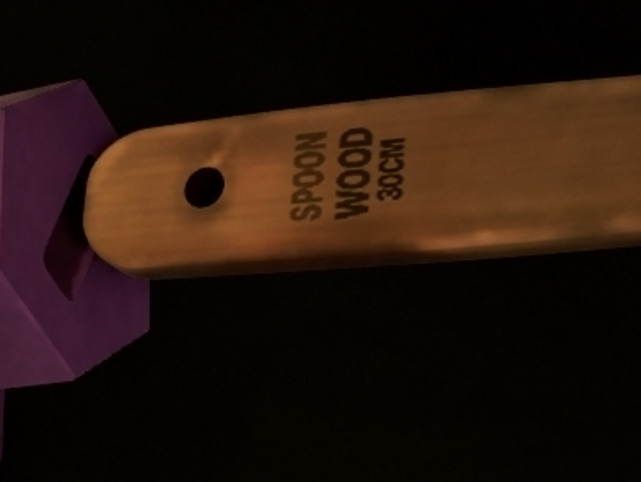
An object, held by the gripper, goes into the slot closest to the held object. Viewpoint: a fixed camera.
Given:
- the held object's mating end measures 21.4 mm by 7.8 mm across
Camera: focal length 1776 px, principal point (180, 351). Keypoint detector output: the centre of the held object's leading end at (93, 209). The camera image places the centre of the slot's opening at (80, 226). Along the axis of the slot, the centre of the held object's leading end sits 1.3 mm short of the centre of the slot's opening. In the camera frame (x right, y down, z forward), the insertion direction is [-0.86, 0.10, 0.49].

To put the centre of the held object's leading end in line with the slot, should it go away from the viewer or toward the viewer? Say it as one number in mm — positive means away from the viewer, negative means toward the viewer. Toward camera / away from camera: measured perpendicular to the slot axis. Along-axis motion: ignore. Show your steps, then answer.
Leading end at (93, 209), slot at (80, 226)
Gap along the axis ≈ 1.3 mm
Pushed straight in, it lands at (86, 210)
Its miss has a component of 7.9 px away from the viewer
Scale that way ≈ 3.66 px/mm
Offset = 7.9 / 3.66 = 2.2 mm
=> -2.2

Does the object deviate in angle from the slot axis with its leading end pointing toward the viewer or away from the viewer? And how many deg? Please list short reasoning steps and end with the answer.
If it were straight, the object would be seen about 58° from end-on
It's seen about 61° from end-on
Its tail end leans 61 - 58 = 3° away from the viewer, so its leading end points toward the viewer
=> toward, 3 deg

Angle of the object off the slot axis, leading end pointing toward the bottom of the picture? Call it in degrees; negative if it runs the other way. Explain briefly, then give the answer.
Leading end at (93, 209)
50 mm back along its center line: (419, 176)
If it were straight, that would be at (411, 154)
The difference has a component of 22.7 px toward the bottom of the picture
At about 7.6 px/mm, that's 22.7 / 7.6 = 3.0 mm
Its tail end leans asin(3.0 / 50) = 3° that way, so its leading end points toward the top of the picture
=> -3

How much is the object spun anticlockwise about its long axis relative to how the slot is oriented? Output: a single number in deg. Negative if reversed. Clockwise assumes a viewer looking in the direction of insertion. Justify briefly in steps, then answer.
Across its leading end, its midline runs from (89, 249) to (97, 170)
Matched to the slot, that would run from (80, 239) to (105, 180)
So it's rolled about 25° anticlockwise
=> 25

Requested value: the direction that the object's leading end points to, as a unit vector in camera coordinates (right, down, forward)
[-0.89, 0.05, 0.45]
